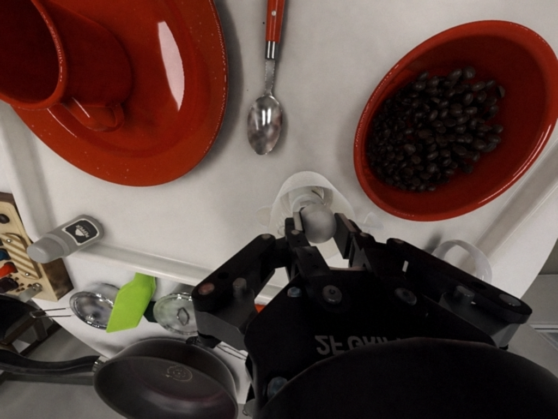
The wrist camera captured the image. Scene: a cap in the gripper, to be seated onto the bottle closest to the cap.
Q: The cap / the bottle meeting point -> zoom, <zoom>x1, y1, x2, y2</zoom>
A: <zoom>250, 160, 350, 260</zoom>
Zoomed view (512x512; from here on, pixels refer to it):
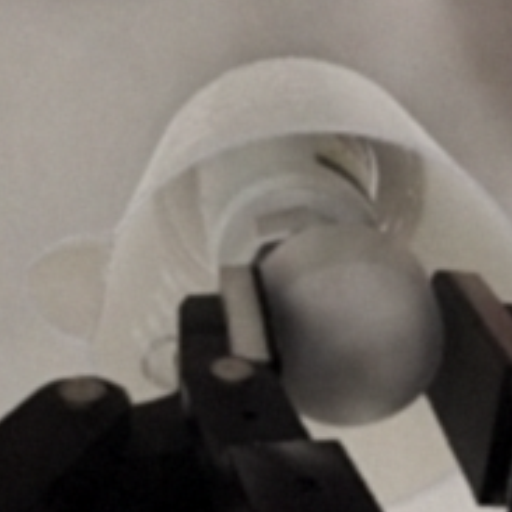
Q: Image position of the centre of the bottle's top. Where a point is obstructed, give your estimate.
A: (298, 286)
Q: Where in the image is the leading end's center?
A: (337, 313)
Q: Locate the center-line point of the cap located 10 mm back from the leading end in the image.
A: (348, 339)
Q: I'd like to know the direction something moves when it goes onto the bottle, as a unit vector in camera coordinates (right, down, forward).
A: [0.07, -0.41, 0.91]
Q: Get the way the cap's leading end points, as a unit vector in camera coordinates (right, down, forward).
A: [0.01, -0.35, 0.94]
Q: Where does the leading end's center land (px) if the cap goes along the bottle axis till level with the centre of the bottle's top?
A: (324, 248)
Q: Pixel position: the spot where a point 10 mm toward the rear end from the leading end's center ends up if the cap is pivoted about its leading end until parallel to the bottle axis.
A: (343, 342)
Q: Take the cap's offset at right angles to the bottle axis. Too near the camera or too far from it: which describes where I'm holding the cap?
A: Too near the camera.
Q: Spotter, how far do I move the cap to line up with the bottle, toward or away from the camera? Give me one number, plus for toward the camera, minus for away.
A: -7 mm
